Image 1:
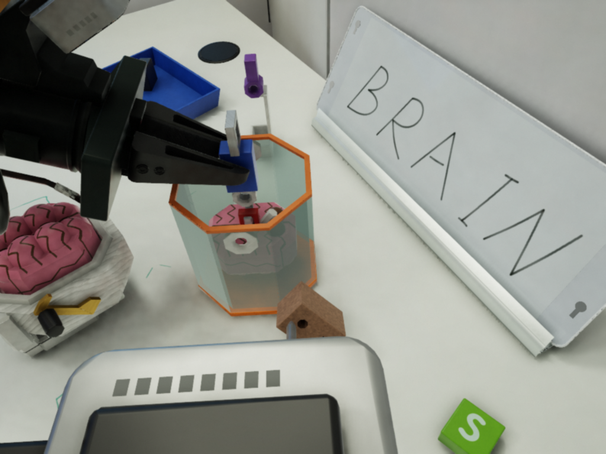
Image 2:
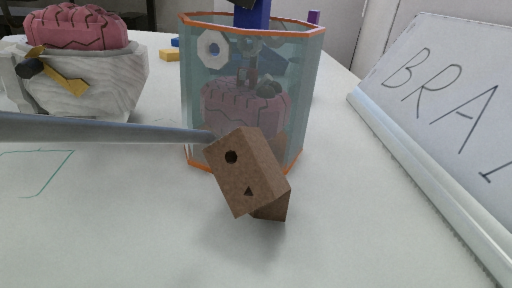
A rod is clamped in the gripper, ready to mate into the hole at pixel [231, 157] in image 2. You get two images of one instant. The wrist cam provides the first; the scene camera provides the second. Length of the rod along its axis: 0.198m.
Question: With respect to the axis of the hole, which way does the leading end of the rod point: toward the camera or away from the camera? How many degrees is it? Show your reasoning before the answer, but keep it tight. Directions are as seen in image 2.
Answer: If it were straight, the rod would be seen about 30° from end-on
It's seen about 28° from end-on
Its tail end leans 30 - 28 = 2° toward the camera, so its leading end points away from the camera
Answer: 2 degrees away
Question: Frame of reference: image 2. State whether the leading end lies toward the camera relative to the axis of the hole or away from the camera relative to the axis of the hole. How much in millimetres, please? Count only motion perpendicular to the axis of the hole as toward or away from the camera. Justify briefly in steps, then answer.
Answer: Image 2: leading end at (215, 137), hole at (231, 157)
Image 1: leading end at (291, 322), hole at (302, 324)
Let g be the gap along the axis, d the offset away from image 2's camera, and s the offset downward in image 2
s ≈ -10.4 mm
In image 2 it looks 6.2 mm out along the axis: 0.45 g + 0.89 d + 0.07 s = 6.2
In image 1 it looks -7.3 mm across the axis (right is positive): -0.92 d + 0.4 s = -7.3
Solving: g = 8.6 mm, d = 3.4 mm
Answer: 3.4 mm away
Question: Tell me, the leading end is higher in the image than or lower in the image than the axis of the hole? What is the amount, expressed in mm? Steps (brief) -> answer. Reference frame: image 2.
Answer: Leading end at (215, 137), hole at (231, 157)
Gap along the axis ≈ 8.6 mm
Pushed straight in, it lands at (223, 137)
Its miss has a component of 20.2 px up in the image
Scale that way ≈ 1.94 px/mm
Offset = 20.2 / 1.94 = 10.4 mm
Answer: 10.4 mm higher
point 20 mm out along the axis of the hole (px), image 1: (303, 343)
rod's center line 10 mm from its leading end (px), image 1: (291, 331)
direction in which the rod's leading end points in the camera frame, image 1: [-0.03, -0.39, 0.92]
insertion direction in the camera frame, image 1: [-0.01, -0.43, 0.90]
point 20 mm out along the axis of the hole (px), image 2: (211, 160)
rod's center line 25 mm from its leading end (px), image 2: (185, 136)
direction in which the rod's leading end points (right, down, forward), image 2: [0.34, 0.00, 0.94]
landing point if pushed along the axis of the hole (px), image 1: (291, 314)
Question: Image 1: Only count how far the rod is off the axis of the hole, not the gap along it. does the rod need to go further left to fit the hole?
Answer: no
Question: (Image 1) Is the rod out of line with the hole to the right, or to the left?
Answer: left
